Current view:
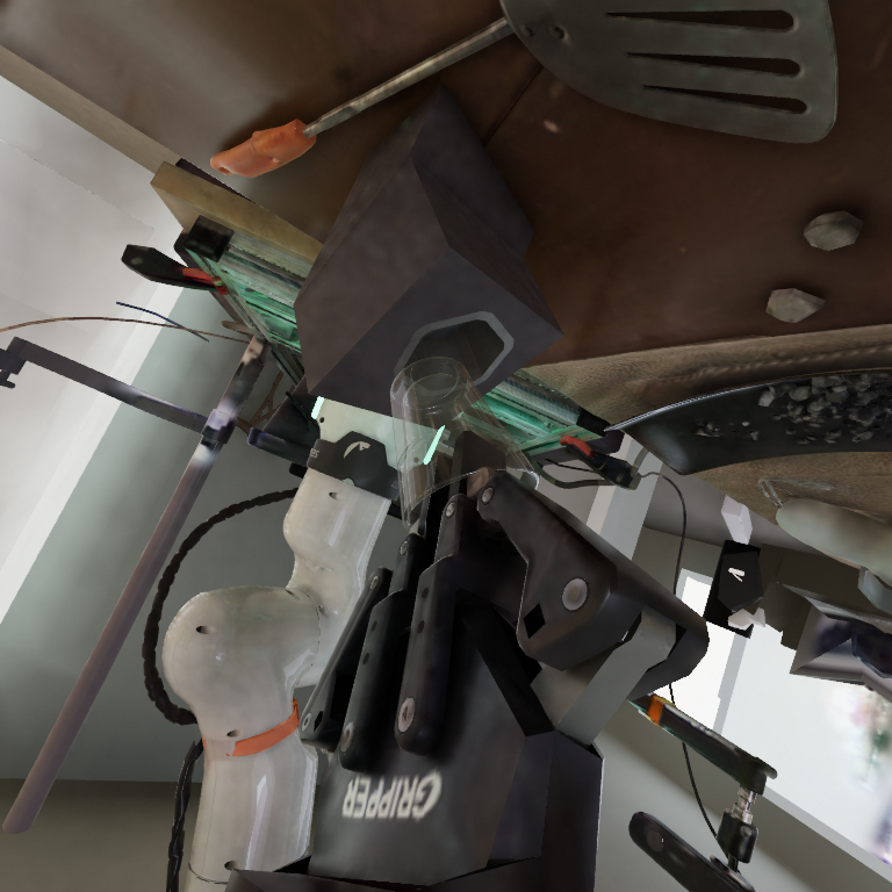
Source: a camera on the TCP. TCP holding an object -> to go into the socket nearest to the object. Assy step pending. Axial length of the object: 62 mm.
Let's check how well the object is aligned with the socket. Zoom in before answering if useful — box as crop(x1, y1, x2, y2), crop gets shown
crop(260, 250, 540, 530)
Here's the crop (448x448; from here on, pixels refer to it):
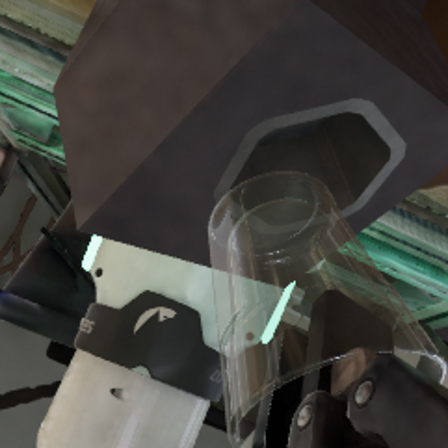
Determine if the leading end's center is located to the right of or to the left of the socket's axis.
Left
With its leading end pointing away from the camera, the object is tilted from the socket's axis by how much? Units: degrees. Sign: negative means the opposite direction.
+3.9
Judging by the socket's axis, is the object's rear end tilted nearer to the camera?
Yes
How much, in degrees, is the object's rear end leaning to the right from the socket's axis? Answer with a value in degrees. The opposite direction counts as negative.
+1.4
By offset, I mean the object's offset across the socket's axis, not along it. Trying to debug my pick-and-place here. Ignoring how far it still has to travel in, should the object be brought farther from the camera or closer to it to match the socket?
Closer
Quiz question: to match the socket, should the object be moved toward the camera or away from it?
Toward it
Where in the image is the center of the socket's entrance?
(311,174)
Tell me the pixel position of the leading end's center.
(269,214)
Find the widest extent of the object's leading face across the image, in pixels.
126
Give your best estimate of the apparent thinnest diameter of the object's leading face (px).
80
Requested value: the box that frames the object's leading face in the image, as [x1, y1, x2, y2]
[207, 167, 329, 254]
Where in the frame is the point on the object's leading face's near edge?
(252,174)
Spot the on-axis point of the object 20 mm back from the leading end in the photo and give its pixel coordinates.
(289,270)
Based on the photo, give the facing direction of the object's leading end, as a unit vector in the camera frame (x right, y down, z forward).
[-0.29, -0.82, 0.50]
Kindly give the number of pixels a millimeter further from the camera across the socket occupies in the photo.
2.2
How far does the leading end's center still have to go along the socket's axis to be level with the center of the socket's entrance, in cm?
0.35 cm
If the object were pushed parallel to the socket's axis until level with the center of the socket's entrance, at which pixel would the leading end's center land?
(265,204)
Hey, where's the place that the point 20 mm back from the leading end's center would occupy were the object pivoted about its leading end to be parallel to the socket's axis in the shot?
(288,273)
